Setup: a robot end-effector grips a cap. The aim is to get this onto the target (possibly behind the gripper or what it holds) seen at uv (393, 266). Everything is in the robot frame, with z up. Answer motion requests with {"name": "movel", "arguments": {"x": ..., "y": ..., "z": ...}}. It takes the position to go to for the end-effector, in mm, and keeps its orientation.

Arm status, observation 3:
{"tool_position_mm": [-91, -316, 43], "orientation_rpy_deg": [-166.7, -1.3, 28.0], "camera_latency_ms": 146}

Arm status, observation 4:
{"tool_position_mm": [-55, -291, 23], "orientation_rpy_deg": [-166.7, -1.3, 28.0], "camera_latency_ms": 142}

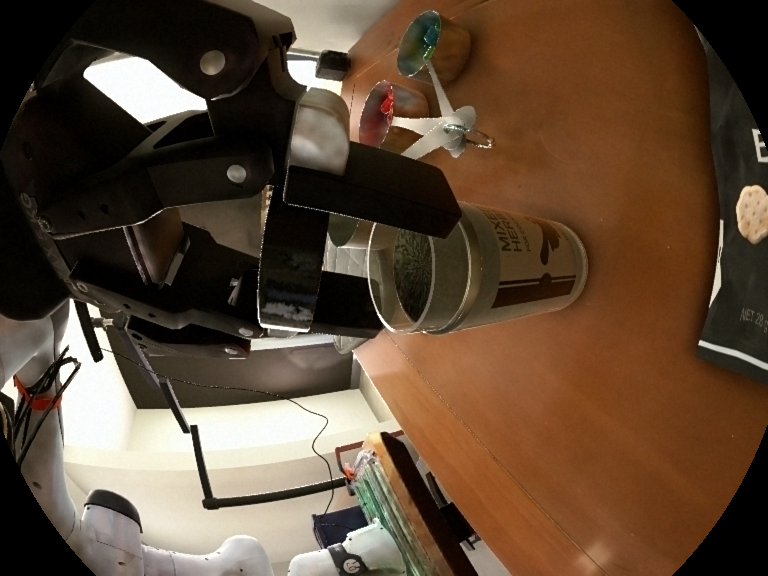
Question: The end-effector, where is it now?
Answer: [-55, -291, 23]

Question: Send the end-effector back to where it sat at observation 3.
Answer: {"name": "movel", "arguments": {"x": -91, "y": -316, "z": 43}}

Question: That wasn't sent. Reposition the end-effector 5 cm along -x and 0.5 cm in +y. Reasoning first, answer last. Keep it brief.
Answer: Now at [-55, -291, 23]
Move by [-50, 5, 0]
x: -55 - 50 = -105
y: -291 + 5 = -286
z: 23 + 0 = 23
Answer: {"name": "movel", "arguments": {"x": -105, "y": -286, "z": 23}}
